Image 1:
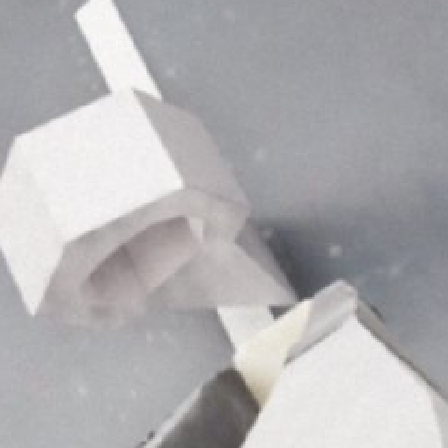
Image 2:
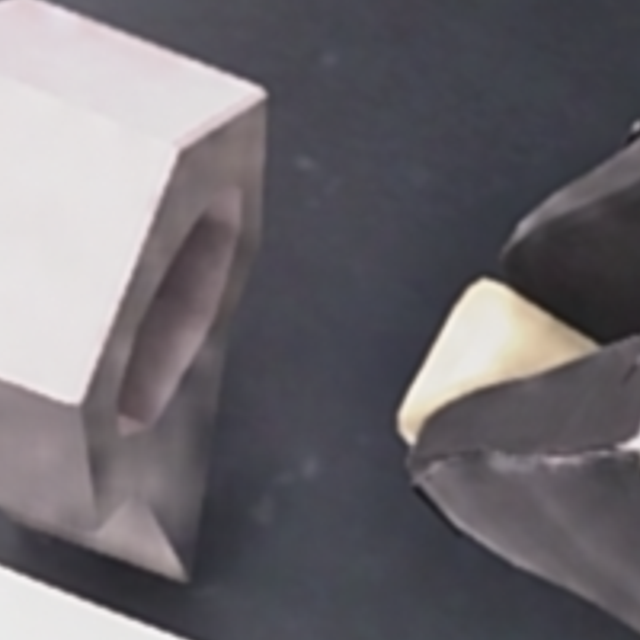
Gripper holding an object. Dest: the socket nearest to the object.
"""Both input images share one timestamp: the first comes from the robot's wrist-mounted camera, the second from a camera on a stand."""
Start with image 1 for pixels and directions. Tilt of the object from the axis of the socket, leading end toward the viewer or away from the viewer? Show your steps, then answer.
If it were straight, the object would be seen about 67° from end-on
It's seen about 81° from end-on
Its tail end leans 81 - 67 = 14° away from the viewer, so its leading end points toward the viewer
So: toward

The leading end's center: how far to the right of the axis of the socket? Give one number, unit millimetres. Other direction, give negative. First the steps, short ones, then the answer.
Leading end at (277, 322), socket at (144, 263)
Gap along the axis ≈ 16.1 mm
Pushed straight in, it lands at (224, 228)
Its miss has a component of 86.9 px to the right
Scale that way ≈ 7.31 px/mm
Offset = 86.9 / 7.31 = 11.9 mm
So: 11.9

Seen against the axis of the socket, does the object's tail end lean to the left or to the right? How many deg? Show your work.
Leading end at (277, 322)
10 mm back along its center line: (316, 387)
If it were straight, that would be at (312, 385)
The difference has a component of 3.4 px to the right
At about 7.72 px/mm, that's 3.4 / 7.72 = 0.4 mm
Its tail end leans asin(0.4 / 10) = 2° that way, so its leading end points to the left
So: 2° right

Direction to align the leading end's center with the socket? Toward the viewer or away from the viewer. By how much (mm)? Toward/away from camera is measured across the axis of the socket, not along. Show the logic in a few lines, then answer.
Image 1: leading end at (277, 322), socket at (144, 263)
Image 2: leading end at (434, 350), socket at (183, 312)
Let g be the gap along the axis, d the offset away from image 1's camera, and s the offset to the right in image 1
s ≈ 11.9 mm
In image 1 it looks 15.1 mm out along the axis: 0.88 g + 0.47 d - 0.02 s = 15.1
In image 2 it looks -4.2 mm across the axis (down is positive): 0.85 d - 0.53 s = -4.2
Solving: g = 16.1 mm, d = 2.5 mm
So: 2.5 mm toward

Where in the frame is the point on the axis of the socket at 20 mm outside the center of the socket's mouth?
(207, 385)

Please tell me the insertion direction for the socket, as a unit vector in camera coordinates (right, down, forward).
[-0.46, -0.75, 0.48]

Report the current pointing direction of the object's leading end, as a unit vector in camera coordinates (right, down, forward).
[-0.52, -0.82, 0.26]

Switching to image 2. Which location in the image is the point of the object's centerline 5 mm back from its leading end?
(489, 383)

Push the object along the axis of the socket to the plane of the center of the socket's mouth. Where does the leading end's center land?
(238, 274)

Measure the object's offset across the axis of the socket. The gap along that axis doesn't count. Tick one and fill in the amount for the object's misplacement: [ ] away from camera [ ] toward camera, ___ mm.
Away from camera, 11.4 mm

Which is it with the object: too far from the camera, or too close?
Too far from the camera, 11.4 mm.
